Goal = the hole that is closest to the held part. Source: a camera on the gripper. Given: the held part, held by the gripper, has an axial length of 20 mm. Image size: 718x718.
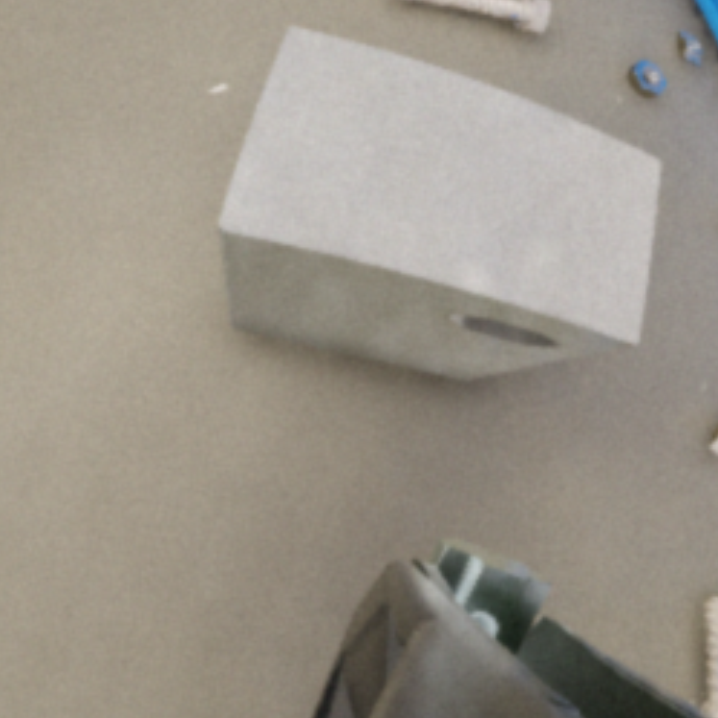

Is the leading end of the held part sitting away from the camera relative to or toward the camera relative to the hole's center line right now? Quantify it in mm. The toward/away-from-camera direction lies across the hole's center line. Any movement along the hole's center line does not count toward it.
Toward, 12 mm
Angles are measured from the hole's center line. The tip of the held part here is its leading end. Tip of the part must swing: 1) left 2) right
1
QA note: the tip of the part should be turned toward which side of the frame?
Left
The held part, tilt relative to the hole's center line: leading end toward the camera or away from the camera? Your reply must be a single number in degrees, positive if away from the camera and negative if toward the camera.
-5
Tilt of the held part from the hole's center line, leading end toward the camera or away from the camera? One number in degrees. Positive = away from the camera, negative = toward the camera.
-5
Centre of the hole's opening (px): (504, 331)
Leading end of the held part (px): (496, 559)
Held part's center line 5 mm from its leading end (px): (481, 589)
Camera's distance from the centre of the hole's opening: 10.4 cm
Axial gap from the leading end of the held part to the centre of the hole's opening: 36 mm
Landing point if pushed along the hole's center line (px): (541, 319)
